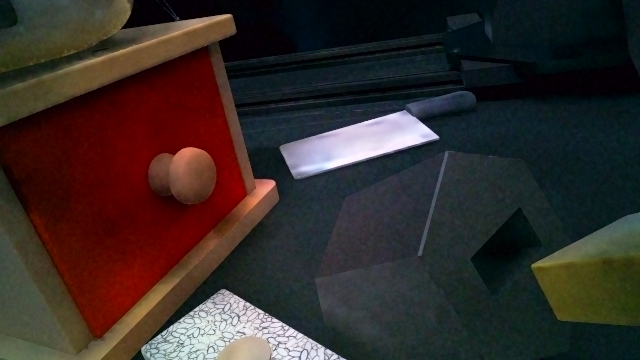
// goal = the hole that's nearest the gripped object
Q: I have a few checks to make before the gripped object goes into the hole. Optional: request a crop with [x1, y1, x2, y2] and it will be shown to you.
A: [310, 30, 640, 360]
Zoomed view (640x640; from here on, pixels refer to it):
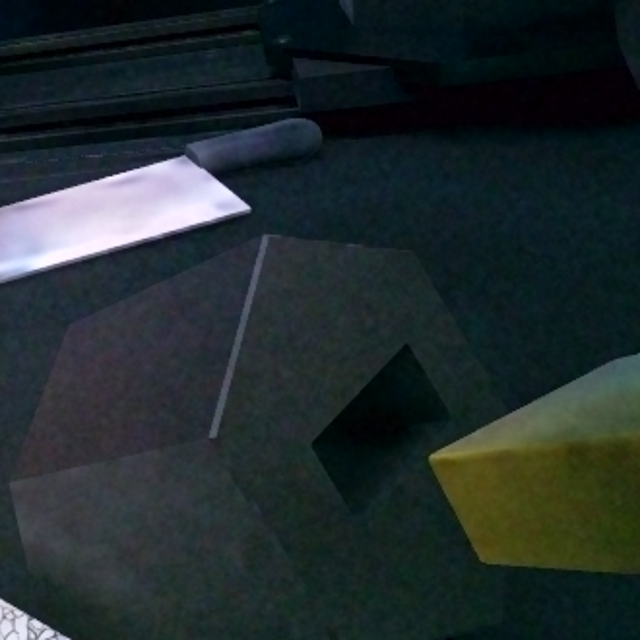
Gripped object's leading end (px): (548, 456)
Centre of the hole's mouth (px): (385, 430)
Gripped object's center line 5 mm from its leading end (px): (587, 453)
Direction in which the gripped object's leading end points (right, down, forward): [-0.15, 0.25, 0.96]
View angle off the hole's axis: 53°
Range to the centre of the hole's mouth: 12.9 cm
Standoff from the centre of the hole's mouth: 27.3 mm
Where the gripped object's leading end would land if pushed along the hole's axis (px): (331, 485)
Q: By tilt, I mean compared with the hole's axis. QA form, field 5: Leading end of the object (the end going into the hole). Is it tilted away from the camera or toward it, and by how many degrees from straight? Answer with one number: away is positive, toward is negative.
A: 21°
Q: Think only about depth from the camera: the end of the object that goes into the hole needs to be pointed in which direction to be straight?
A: Toward the camera
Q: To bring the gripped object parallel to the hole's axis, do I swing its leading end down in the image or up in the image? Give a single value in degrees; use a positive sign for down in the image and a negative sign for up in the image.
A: +1
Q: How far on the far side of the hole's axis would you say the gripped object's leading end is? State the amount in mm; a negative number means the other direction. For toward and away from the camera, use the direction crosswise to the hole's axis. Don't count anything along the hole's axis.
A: -12.9
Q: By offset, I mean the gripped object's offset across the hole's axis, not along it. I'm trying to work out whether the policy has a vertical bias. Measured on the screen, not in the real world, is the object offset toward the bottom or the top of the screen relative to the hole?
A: Bottom
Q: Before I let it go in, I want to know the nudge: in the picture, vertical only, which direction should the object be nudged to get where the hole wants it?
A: Up
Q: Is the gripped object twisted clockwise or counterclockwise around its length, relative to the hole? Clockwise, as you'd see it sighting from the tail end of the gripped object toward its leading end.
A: Clockwise
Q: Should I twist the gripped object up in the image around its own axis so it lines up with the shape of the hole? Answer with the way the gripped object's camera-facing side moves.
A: No
